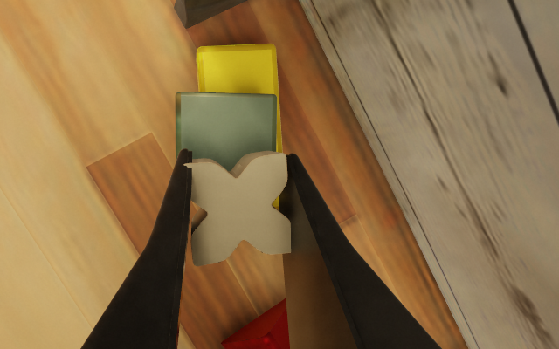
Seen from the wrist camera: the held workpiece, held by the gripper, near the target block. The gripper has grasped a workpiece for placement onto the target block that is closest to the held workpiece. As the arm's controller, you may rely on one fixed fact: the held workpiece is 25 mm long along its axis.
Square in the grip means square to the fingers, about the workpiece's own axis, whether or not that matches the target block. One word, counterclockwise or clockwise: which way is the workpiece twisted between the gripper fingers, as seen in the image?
counterclockwise
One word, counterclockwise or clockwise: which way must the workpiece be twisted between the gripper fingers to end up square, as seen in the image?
clockwise
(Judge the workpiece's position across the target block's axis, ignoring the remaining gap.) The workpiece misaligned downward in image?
Yes
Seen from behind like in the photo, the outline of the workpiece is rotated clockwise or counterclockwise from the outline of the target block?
counterclockwise
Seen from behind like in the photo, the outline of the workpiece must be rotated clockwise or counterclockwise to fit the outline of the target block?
clockwise
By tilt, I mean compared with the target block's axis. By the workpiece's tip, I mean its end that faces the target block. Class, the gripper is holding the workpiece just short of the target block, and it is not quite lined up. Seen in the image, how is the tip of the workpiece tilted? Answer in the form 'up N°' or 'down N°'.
down 2.9°
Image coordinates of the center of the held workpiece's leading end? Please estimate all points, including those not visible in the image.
(232, 197)
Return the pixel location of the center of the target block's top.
(227, 143)
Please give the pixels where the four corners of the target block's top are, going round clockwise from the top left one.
(175, 91), (278, 93), (276, 193), (175, 194)
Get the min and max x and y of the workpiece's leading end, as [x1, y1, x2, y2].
[183, 150, 279, 245]
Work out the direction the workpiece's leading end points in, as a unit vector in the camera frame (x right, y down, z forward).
[-0.17, -0.07, 0.98]
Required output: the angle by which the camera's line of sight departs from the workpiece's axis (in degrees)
7.8
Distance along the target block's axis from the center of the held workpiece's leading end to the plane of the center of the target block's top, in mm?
Hard to tell from nearly end-on: about 0 to 10 mm. A look from the side would help.
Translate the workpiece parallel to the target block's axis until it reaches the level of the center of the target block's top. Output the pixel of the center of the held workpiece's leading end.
(231, 195)
